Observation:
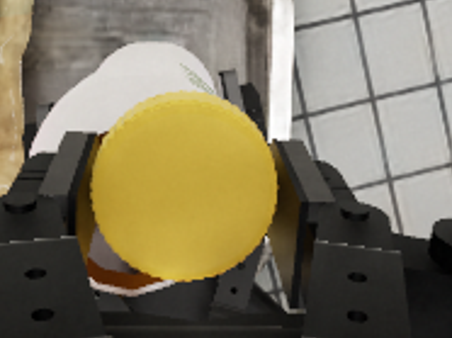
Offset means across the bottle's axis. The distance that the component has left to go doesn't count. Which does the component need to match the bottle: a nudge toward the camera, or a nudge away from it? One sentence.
It needs a nudge away from the camera.
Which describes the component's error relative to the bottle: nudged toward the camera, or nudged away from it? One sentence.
It's nudged toward the camera.
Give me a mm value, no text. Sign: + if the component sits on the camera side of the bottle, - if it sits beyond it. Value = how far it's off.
13.1
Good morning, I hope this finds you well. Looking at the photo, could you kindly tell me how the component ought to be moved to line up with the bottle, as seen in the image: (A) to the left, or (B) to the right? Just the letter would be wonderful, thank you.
A
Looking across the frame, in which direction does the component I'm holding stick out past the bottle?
To the right.
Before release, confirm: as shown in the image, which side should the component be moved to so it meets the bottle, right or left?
Left
